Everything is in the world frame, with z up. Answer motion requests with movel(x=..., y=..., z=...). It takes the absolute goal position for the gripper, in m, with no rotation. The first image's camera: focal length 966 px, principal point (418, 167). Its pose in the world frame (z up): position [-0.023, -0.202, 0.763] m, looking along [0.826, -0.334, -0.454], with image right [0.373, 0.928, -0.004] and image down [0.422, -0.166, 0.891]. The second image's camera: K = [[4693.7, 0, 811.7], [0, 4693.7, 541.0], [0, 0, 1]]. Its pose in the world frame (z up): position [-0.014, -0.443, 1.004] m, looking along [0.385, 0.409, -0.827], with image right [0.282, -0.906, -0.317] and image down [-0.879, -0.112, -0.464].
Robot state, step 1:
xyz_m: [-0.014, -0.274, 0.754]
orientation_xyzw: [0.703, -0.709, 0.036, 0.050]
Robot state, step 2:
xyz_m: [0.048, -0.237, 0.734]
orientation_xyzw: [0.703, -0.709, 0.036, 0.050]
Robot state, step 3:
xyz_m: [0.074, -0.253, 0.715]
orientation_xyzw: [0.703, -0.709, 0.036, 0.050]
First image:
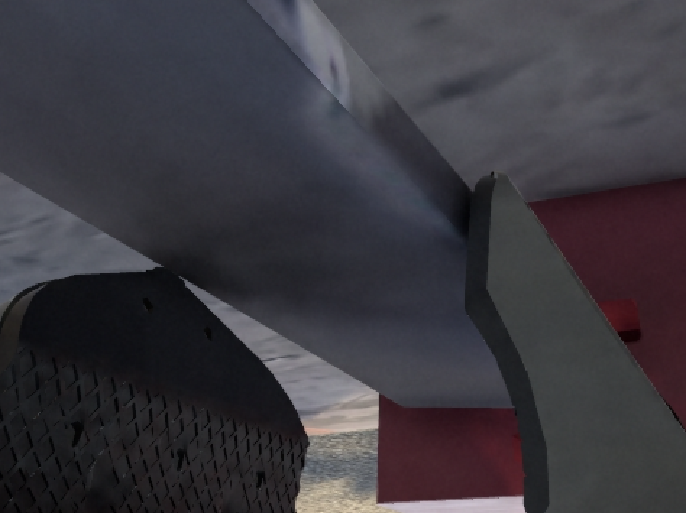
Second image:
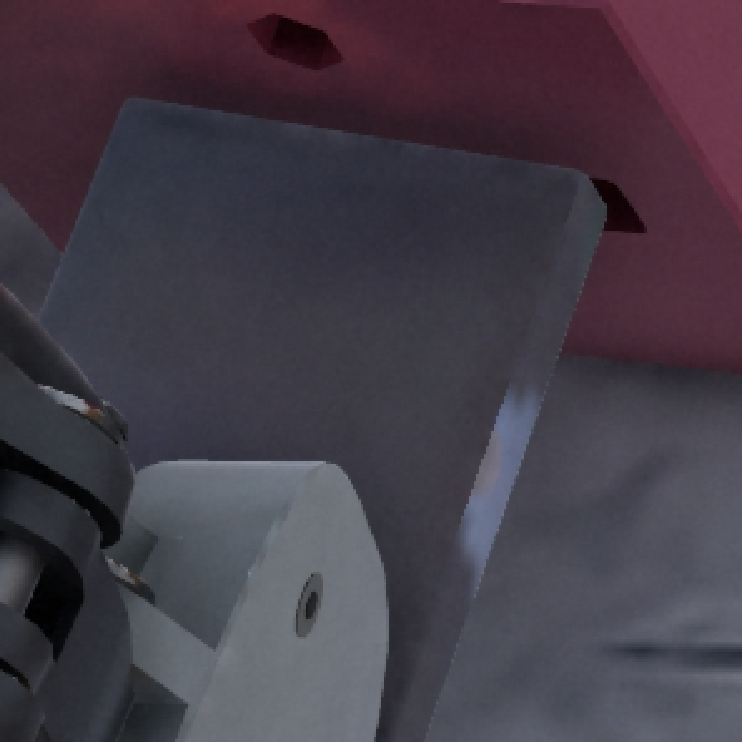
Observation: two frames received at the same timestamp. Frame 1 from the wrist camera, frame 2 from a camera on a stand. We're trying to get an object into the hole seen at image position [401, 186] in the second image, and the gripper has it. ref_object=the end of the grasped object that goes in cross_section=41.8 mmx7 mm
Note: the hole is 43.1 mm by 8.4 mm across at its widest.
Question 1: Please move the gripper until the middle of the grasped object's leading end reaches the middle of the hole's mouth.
movel(x=0.077, y=-0.250, z=0.703)
